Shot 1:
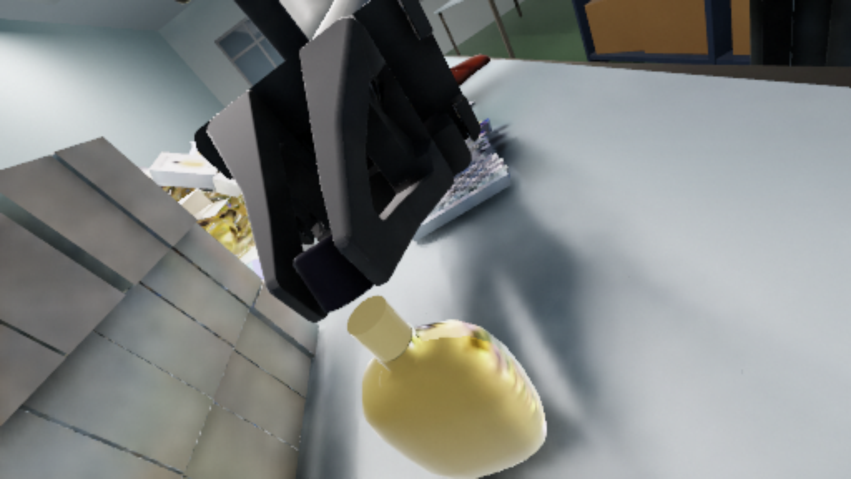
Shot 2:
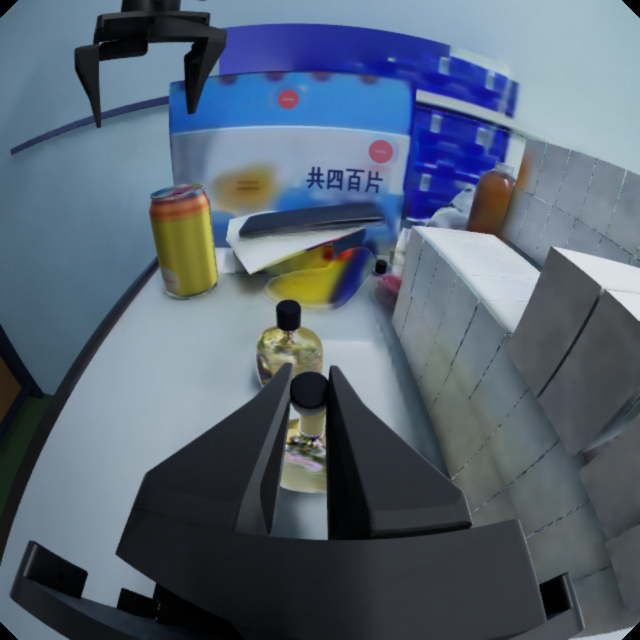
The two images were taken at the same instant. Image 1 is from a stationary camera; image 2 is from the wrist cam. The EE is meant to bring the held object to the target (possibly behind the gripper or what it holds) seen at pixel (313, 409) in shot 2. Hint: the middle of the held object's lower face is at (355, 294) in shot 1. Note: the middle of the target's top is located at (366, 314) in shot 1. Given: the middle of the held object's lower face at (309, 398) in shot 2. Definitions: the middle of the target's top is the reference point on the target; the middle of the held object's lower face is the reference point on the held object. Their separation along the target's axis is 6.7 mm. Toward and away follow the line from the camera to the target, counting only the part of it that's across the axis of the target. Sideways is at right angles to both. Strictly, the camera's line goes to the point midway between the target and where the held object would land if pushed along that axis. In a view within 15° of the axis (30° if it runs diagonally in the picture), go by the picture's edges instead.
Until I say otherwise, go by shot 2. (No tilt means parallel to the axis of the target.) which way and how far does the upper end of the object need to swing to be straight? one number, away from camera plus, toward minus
+24°
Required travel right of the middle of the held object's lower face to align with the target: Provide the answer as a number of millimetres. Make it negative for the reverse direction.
1.7
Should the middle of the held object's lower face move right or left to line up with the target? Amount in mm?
1.7 mm right
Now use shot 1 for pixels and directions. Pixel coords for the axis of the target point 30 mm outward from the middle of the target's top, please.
(275, 222)
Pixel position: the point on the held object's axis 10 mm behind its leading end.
(330, 257)
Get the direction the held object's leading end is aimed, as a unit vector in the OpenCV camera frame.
[0.52, 0.85, 0.11]
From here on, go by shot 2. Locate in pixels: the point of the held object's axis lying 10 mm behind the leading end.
(310, 391)
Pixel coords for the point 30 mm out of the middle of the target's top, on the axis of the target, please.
(315, 358)
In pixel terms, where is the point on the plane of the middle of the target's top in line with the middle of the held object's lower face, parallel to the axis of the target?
(309, 408)
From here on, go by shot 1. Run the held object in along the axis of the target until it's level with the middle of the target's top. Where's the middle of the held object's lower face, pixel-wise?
(372, 312)
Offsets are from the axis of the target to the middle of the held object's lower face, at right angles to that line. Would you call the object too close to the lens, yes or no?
Yes
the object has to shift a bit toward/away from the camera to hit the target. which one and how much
away, 1.2 mm
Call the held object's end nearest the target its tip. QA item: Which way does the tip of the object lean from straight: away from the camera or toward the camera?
The tip leans 21° toward the camera.
